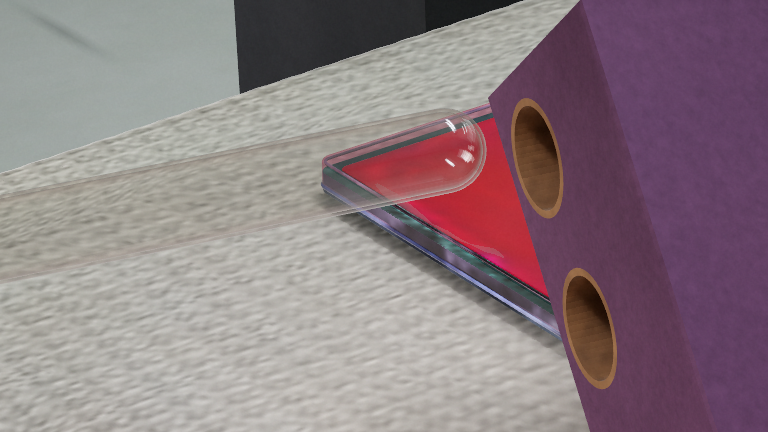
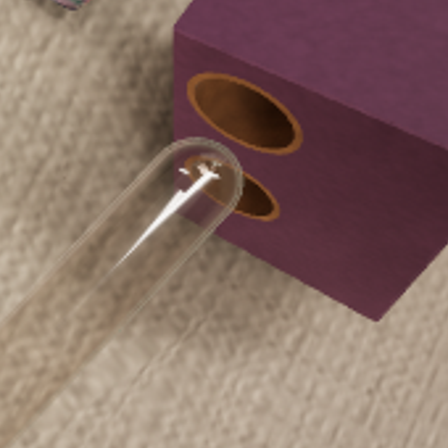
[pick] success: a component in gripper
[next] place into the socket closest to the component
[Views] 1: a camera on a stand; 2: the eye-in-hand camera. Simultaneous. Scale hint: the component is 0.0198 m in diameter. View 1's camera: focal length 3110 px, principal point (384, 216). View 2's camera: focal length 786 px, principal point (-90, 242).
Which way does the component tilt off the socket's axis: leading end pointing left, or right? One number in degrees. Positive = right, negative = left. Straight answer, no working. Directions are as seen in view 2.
7

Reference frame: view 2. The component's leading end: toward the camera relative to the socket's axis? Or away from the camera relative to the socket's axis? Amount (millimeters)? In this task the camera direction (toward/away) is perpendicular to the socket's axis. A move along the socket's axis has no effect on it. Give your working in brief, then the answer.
View 2: leading end at (224, 151), socket at (242, 114)
View 1: leading end at (484, 142), socket at (536, 158)
Let g be the gap along the axis, d the offset away from view 2's camera, and s the offset to the right in view 2
s ≈ 1.5 mm
In view 2 it looks 8.6 mm out along the axis: 0.9 g + 0.44 d = 8.6
In view 1 it looks -6.2 mm across the axis (down is positive): 1.0 d - 0.01 s = -6.2
Solving: g = 12.6 mm, d = -6.2 mm
Answer: 6.2 mm toward

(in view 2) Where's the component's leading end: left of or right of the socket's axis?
Right
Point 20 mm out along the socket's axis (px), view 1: (458, 175)
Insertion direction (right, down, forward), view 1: [0.92, -0.20, 0.33]
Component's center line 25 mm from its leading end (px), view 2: (148, 231)
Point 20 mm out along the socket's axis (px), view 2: (193, 182)
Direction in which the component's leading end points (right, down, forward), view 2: [0.70, -0.71, 0.09]
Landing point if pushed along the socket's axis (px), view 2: (255, 107)
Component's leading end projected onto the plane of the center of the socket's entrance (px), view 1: (533, 132)

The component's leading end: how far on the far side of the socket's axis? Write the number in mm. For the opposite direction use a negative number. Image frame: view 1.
-1.4
